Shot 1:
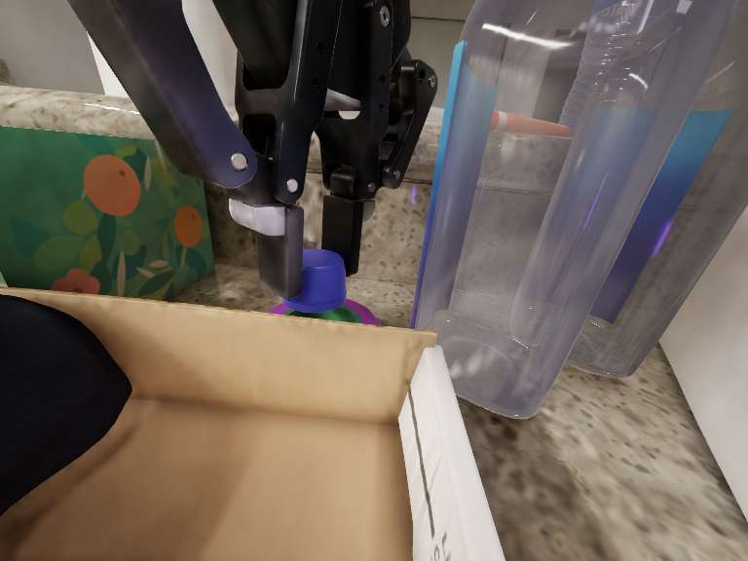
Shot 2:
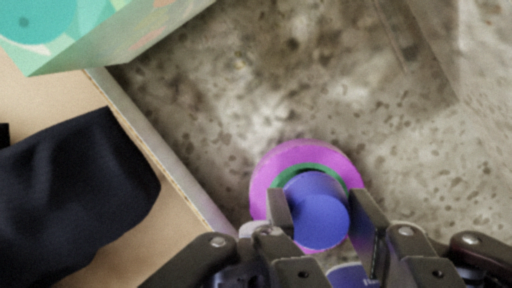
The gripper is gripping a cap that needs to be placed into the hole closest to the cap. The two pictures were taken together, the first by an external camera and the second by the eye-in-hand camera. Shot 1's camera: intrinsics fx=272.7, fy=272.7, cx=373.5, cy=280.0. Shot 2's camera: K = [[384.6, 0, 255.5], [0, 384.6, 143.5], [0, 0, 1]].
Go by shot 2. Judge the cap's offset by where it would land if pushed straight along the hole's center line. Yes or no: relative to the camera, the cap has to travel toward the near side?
No
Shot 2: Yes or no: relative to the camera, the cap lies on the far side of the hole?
No
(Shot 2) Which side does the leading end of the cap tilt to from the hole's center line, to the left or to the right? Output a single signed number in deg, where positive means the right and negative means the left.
0
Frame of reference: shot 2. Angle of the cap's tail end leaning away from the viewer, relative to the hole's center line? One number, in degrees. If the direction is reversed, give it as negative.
0
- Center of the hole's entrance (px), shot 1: (320, 321)
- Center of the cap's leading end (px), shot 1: (314, 297)
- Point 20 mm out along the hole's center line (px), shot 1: (320, 286)
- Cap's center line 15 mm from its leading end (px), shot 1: (314, 270)
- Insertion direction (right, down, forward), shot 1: [-0.09, 0.91, 0.41]
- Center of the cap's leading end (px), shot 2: (312, 202)
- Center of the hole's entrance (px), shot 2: (307, 202)
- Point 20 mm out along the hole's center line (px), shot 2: (313, 219)
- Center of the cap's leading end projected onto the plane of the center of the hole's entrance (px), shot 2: (308, 193)
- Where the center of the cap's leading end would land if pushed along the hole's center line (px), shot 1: (314, 317)
